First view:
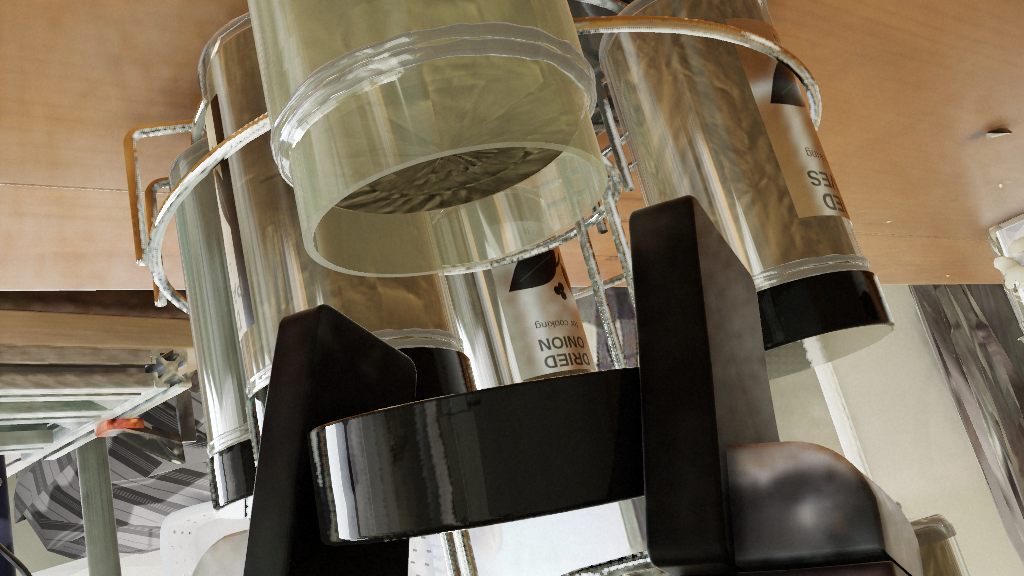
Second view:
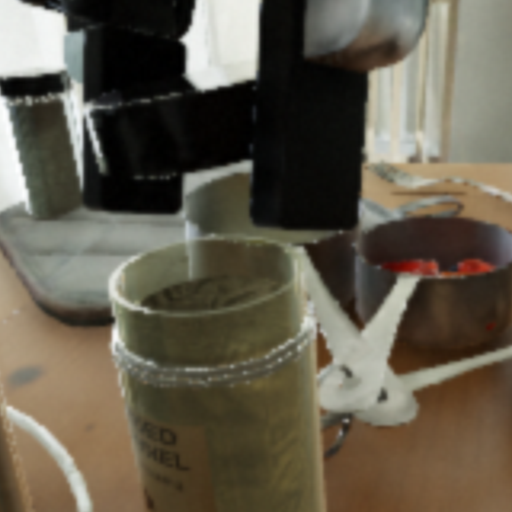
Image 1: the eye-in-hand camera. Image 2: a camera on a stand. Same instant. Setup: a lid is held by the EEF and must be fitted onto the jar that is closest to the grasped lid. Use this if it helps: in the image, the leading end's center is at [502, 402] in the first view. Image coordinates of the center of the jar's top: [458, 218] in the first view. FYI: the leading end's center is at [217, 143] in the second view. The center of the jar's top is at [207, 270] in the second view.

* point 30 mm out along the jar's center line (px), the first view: [513, 443]
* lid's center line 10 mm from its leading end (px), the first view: [517, 488]
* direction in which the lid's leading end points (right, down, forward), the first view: [-0.17, -0.97, 0.19]
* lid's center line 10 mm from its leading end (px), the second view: [205, 90]
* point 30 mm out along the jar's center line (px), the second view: [188, 124]
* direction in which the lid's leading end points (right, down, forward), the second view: [0.19, 0.90, 0.39]
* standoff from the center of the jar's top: 26 mm
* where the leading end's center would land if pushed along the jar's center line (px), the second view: [230, 265]
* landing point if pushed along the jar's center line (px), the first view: [454, 203]

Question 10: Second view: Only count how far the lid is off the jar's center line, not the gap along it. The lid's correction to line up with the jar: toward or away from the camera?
Toward

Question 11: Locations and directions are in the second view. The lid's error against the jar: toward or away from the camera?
Away

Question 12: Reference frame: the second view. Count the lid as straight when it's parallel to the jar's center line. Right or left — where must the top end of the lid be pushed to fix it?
It must be pushed to the right.

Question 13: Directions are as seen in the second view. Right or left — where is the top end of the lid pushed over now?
It is pushed over to the left.

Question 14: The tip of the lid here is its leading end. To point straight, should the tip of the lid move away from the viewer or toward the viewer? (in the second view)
away
